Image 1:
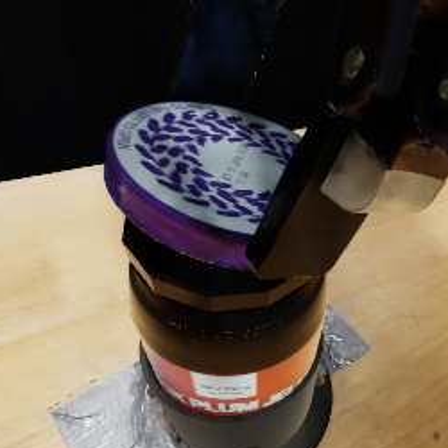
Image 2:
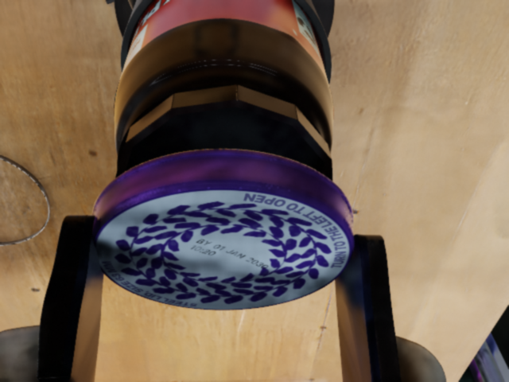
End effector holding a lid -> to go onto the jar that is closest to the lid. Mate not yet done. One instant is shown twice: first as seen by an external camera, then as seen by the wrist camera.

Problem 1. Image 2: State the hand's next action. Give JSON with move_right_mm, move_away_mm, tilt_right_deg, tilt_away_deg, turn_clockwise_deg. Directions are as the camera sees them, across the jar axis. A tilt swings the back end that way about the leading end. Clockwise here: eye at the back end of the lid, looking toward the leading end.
{"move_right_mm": 0.1, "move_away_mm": -3.0, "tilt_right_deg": 0, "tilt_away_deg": -14, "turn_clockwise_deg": 0}
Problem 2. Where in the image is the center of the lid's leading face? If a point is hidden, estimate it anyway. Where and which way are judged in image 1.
(238, 189)
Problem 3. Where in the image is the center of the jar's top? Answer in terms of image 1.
(230, 217)
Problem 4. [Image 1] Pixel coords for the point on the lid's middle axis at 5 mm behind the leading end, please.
(241, 174)
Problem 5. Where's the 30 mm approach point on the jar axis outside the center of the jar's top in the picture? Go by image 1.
(224, 125)
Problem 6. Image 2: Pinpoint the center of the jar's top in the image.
(225, 196)
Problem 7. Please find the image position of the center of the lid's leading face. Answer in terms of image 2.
(224, 230)
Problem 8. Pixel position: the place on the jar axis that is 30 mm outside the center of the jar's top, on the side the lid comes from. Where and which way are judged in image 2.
(224, 283)
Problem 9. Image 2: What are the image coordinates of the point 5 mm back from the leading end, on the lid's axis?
(224, 246)
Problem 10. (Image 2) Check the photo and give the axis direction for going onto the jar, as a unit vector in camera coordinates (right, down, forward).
[-0.04, -0.65, 0.76]
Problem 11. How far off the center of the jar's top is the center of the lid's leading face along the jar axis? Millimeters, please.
10.0 mm
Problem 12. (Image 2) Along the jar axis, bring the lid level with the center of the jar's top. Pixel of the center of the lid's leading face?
(225, 204)
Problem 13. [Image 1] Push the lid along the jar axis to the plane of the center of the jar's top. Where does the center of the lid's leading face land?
(239, 215)
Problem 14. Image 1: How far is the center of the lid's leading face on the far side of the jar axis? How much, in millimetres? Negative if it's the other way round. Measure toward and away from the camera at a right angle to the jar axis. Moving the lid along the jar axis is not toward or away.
1.0
